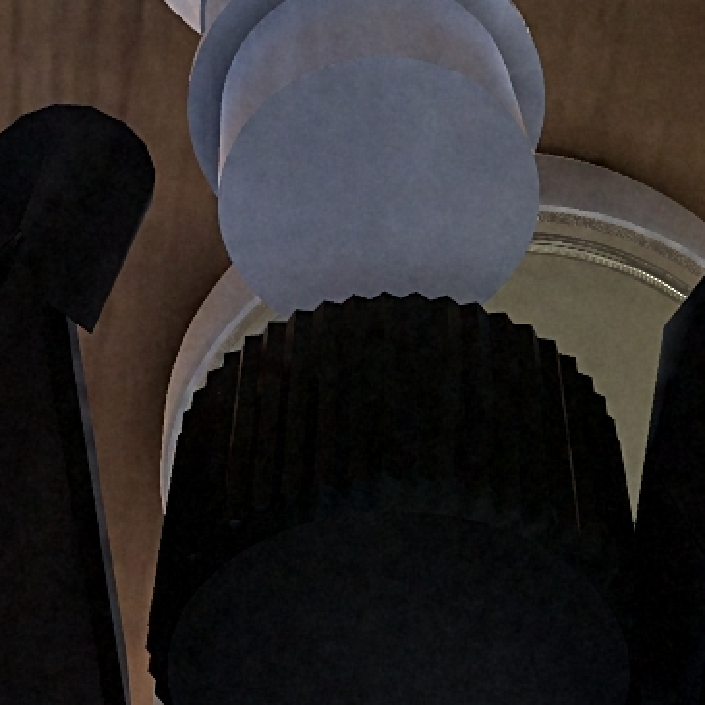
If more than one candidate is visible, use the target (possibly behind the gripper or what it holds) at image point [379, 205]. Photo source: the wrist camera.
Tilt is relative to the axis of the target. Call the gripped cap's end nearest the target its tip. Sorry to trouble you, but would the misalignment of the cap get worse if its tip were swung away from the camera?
No

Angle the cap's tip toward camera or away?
away

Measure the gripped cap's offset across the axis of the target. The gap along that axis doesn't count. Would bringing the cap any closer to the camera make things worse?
No

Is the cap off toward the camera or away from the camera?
away from the camera

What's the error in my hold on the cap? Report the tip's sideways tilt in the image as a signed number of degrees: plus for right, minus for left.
5°

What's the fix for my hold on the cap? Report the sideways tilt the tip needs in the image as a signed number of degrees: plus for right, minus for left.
-5°

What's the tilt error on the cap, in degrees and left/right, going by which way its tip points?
5° right

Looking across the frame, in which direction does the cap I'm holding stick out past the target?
To the left.
